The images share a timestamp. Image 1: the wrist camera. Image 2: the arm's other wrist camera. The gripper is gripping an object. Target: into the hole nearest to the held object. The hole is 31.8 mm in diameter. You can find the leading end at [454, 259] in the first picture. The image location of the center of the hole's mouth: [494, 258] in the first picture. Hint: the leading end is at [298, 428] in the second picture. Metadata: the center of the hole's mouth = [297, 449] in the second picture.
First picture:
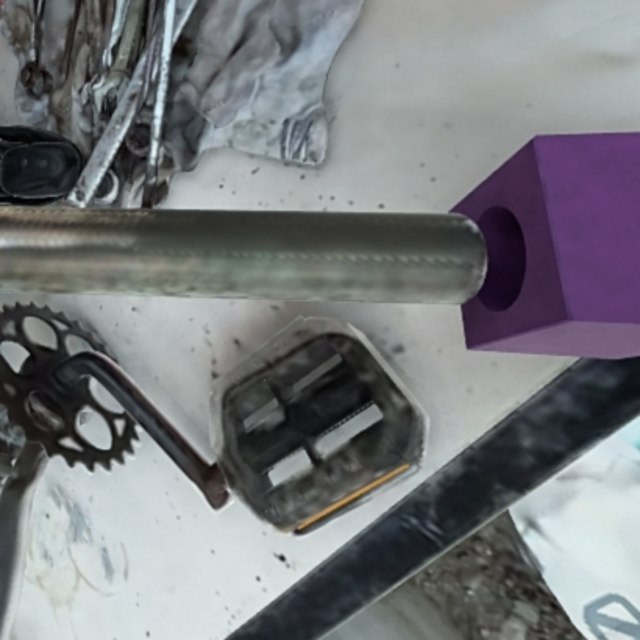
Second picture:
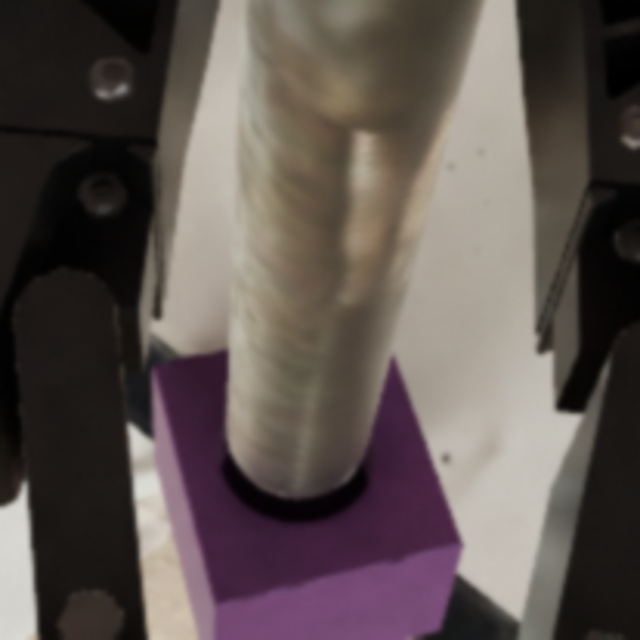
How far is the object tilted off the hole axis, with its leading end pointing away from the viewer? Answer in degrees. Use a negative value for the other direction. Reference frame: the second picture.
11

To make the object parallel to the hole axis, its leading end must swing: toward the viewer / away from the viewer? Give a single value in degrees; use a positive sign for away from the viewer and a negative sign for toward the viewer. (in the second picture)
-11
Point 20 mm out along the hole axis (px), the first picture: [418, 257]
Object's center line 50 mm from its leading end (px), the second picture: [311, 334]
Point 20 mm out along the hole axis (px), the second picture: [302, 397]
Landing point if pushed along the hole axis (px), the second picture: [295, 457]
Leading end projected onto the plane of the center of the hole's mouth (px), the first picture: [498, 259]

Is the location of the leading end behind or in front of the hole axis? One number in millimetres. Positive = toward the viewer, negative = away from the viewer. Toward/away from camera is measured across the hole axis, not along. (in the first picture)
2

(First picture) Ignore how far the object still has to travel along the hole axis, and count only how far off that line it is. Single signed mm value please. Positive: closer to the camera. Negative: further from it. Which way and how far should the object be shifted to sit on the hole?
-2
